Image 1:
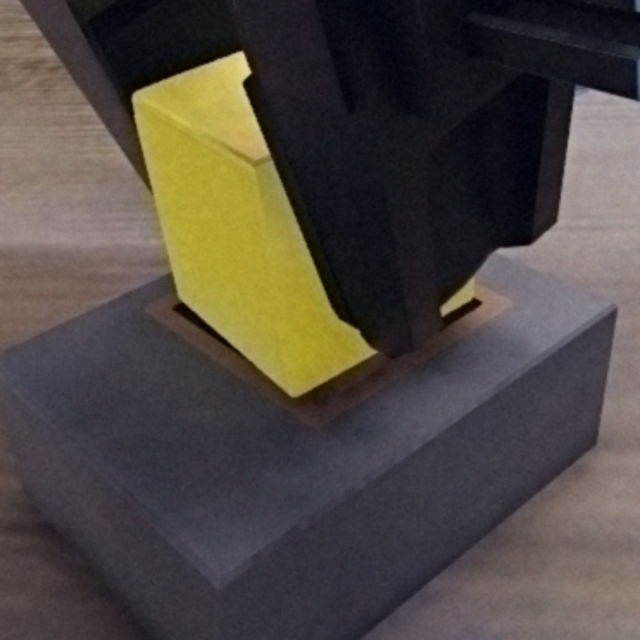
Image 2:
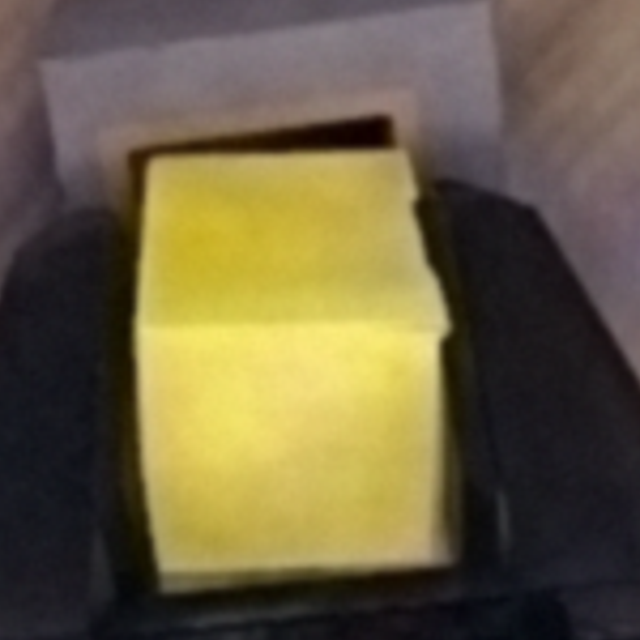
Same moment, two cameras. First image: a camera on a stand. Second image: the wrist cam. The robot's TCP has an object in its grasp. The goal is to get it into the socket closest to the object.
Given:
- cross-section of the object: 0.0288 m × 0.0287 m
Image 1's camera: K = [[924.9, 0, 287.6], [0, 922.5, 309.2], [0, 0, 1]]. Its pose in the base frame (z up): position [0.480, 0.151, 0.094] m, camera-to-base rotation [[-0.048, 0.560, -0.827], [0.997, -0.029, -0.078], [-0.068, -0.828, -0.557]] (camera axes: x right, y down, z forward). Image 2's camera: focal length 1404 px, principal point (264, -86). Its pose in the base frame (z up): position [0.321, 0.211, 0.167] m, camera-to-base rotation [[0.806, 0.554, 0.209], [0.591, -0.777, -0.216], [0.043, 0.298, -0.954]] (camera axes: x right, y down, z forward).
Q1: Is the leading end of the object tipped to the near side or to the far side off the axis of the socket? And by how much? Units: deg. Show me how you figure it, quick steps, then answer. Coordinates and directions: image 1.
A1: Leading end at (321, 300)
10 mm back along its center line: (313, 236)
If it were straight, that would be at (317, 235)
The difference has a component of 1.3 px to the near side
At about 3.86 px/mm, that's 1.3 / 3.86 = 0.3 mm
Its rear end leans asin(0.3 / 10) = 2° that way, so its leading end points to the far side
Final answer: far side, 2°

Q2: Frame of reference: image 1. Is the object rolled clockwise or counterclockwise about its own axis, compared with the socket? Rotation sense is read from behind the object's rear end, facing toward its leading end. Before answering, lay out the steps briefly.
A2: Across its leading end, its midline runs from (230, 346) to (404, 257)
Matched to the socket, that would run from (238, 352) to (396, 253)
So it's rolled about 7° clockwise
Final answer: clockwise

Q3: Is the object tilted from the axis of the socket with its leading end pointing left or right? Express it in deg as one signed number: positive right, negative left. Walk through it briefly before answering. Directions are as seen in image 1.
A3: Leading end at (321, 300)
10 mm back along its center line: (313, 236)
If it were straight, that would be at (317, 235)
The difference has a component of 5.0 px left
At about 7.86 px/mm, that's 5.0 / 7.86 = 0.6 mm
Its rear end leans asin(0.6 / 10) = 3° that way, so its leading end points right
Final answer: 3

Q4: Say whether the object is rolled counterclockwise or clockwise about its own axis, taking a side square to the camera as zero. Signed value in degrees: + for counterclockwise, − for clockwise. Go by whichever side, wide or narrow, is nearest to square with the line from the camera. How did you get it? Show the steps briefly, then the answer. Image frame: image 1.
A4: Across its leading end, its midline runs from (230, 346) to (404, 257)
Square to the camera, that would run from (215, 314) to (428, 285)
So it's rolled about 31° counterclockwise
Final answer: 31

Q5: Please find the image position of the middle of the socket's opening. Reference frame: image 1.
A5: (324, 305)

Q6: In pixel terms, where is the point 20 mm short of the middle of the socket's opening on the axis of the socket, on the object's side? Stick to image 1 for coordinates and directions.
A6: (317, 170)

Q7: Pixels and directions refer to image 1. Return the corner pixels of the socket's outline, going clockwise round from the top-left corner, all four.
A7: (169, 307), (330, 228), (485, 302), (317, 407)

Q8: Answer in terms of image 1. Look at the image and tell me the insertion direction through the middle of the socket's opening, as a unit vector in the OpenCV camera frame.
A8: [0.07, 0.83, 0.56]

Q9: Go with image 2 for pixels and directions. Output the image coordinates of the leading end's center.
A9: (278, 259)

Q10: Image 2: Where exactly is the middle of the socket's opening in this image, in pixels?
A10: (275, 249)

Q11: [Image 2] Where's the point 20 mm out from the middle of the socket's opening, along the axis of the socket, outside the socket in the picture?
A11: (285, 353)

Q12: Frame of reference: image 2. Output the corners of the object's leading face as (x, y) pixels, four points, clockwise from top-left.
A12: (147, 153), (407, 147), (400, 358), (157, 365)

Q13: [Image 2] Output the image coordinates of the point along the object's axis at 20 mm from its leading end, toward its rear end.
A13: (287, 377)

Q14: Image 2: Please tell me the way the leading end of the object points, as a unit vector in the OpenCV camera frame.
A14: [-0.04, -0.37, 0.93]

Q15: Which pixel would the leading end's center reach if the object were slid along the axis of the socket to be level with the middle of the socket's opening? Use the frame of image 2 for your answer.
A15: (277, 254)

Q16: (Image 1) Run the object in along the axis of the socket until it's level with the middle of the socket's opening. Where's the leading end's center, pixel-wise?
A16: (322, 307)
